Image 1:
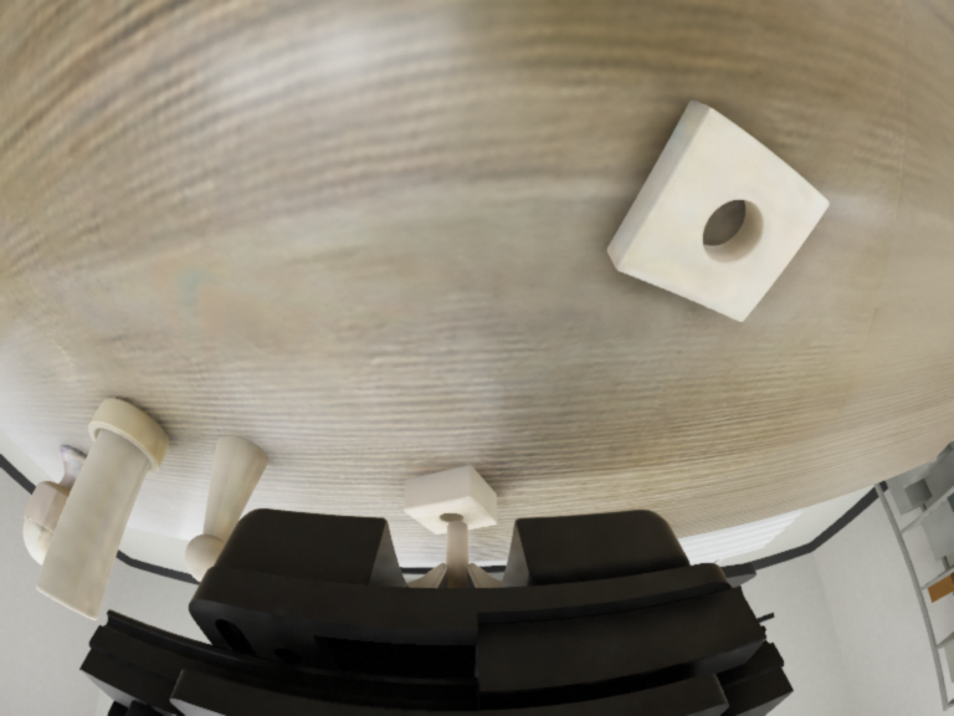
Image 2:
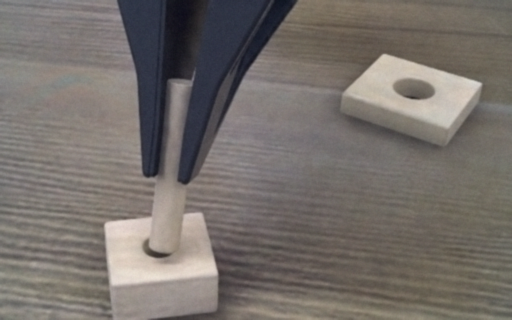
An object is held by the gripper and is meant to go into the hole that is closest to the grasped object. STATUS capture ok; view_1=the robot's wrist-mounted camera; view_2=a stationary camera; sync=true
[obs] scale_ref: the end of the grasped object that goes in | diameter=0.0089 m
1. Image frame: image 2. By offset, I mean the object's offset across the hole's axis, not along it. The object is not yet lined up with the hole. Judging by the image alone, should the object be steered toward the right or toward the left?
Toward the left
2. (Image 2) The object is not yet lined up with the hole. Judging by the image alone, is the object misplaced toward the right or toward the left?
Toward the right
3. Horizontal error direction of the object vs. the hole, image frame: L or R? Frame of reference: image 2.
R
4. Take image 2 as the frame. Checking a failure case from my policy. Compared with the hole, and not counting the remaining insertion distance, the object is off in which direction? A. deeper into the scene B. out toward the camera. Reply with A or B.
B
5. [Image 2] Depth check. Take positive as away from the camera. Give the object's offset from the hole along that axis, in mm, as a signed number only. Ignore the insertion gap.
-4
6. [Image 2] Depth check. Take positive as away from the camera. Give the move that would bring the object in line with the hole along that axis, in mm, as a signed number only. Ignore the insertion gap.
+4
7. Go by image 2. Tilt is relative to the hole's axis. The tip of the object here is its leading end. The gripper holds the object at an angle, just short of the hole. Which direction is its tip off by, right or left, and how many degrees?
Left, 7 degrees
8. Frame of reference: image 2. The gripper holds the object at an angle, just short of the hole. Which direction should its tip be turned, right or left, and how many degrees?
Right, 7 degrees
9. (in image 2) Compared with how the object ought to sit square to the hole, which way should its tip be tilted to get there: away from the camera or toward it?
Away from the camera
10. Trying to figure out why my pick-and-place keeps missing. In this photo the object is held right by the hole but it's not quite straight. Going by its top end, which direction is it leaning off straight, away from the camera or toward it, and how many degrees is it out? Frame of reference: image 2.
Away from the camera, 20°
